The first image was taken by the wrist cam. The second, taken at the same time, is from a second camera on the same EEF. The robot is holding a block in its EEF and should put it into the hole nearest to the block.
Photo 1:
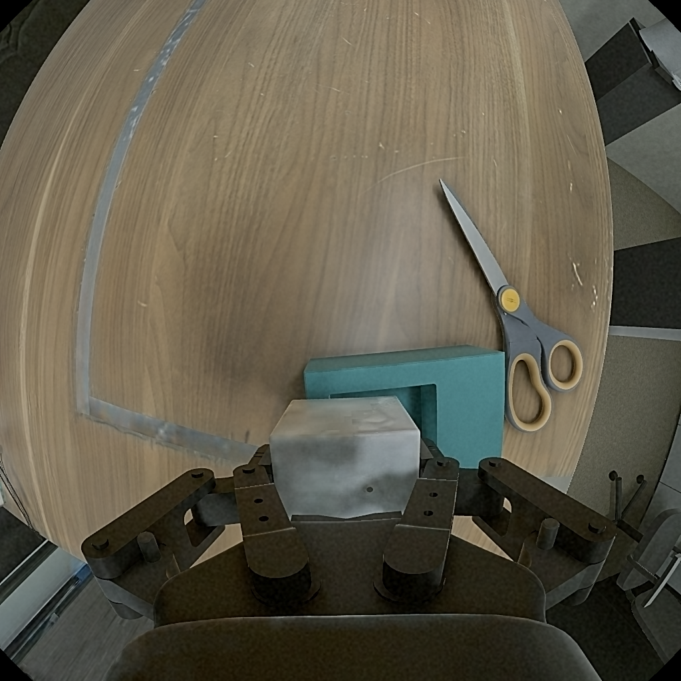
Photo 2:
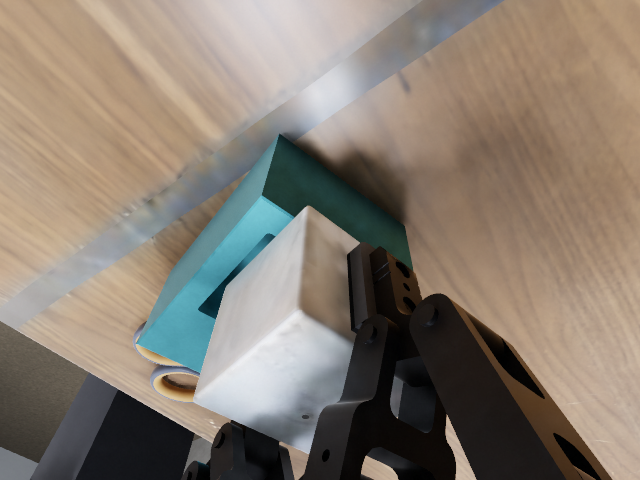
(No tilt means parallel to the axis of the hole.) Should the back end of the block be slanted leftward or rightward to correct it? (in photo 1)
It should be slanted rightward.
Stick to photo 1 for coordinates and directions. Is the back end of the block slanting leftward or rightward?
It slants leftward.
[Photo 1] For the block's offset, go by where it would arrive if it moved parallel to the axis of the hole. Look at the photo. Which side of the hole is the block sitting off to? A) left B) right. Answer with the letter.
A
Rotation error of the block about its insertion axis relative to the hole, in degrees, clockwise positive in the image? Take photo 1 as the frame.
+2
